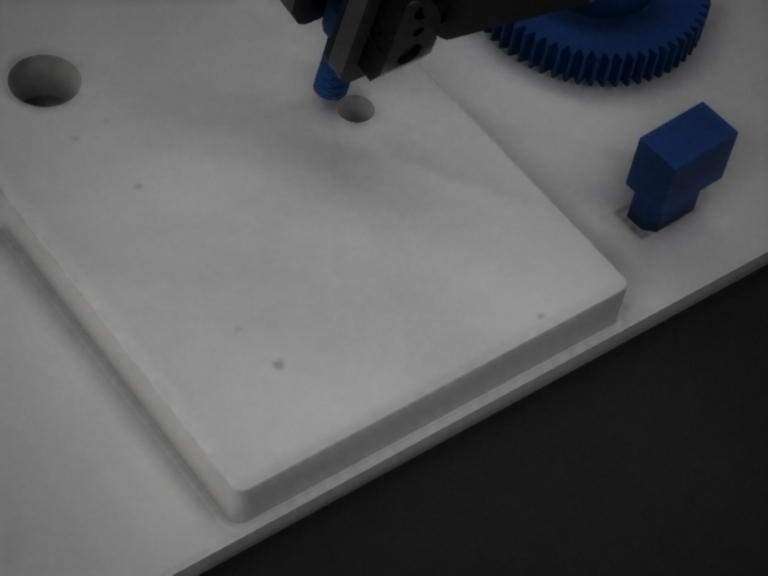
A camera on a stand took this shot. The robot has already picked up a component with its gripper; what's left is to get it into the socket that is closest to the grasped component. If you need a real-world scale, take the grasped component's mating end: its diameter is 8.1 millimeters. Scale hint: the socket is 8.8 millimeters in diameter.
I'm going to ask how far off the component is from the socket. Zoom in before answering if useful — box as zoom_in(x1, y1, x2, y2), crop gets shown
zoom_in(250, 20, 420, 190)
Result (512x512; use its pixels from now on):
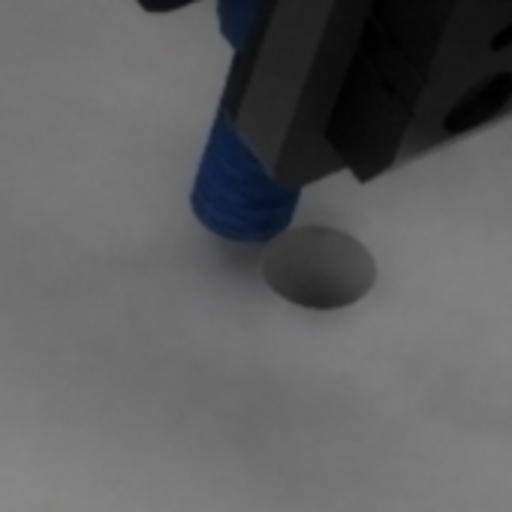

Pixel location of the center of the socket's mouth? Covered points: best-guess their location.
[318, 265]

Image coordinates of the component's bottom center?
[241, 205]

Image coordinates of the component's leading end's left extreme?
[189, 193]

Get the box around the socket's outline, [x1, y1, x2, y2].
[261, 224, 374, 307]

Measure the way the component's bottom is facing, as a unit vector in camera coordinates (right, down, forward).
[-0.23, 0.58, 0.78]

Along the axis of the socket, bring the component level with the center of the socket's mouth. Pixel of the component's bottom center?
[236, 238]

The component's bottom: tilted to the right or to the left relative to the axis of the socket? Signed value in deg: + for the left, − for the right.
7

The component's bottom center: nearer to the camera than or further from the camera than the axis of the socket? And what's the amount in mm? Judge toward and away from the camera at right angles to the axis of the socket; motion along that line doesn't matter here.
Further, 2 mm

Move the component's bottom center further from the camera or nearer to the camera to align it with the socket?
Nearer
